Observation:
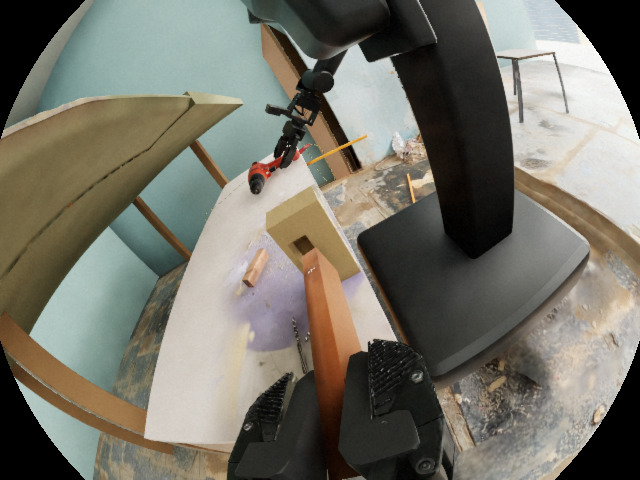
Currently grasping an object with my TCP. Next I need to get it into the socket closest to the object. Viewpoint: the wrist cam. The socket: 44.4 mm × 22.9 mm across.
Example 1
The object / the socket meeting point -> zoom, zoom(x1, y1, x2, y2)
zoom(200, 210, 430, 440)
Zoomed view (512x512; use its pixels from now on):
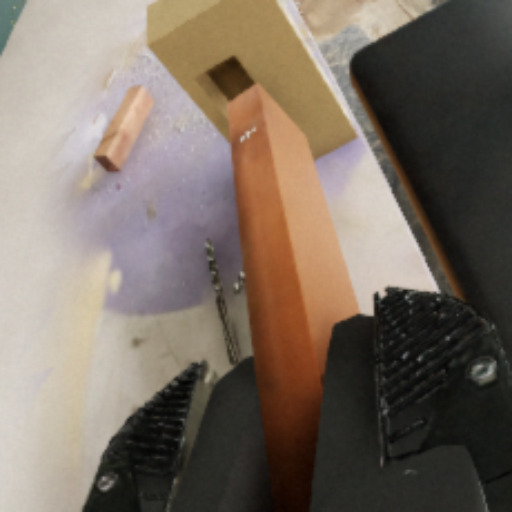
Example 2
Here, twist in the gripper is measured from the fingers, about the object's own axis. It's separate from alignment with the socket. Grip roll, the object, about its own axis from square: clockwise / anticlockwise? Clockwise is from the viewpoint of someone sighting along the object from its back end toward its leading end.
anticlockwise
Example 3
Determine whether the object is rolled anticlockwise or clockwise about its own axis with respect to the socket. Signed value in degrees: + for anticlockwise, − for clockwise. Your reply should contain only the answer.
6.9
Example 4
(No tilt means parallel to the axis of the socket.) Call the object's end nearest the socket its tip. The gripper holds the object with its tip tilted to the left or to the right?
The tip is tilted to the right.
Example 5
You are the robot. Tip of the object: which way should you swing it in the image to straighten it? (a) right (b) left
b
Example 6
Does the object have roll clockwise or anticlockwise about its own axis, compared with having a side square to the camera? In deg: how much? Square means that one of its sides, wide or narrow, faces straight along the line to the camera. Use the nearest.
26.3° anticlockwise
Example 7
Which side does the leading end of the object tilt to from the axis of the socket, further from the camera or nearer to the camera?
further
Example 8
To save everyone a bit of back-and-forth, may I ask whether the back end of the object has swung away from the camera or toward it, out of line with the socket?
Toward
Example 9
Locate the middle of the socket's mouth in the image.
(237, 97)
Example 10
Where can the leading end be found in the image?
(267, 121)
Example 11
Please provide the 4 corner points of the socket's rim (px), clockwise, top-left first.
(193, 78), (234, 54), (277, 114), (239, 134)
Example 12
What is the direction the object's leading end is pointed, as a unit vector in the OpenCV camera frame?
[-0.11, -0.45, 0.89]
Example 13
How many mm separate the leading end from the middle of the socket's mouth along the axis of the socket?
21.1 mm
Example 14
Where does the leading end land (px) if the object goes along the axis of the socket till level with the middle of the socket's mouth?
(259, 95)
